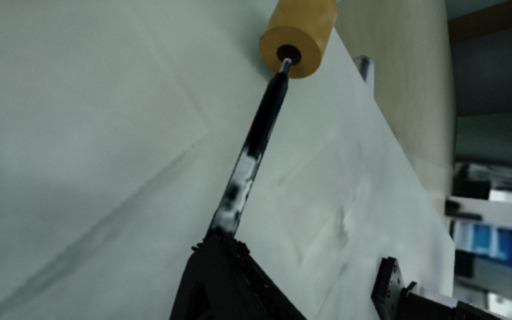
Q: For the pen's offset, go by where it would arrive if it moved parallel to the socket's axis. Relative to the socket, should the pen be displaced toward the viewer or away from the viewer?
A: Away from the viewer
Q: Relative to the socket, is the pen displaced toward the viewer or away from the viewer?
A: Toward the viewer
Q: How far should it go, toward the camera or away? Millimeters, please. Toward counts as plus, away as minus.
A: -1.7 mm
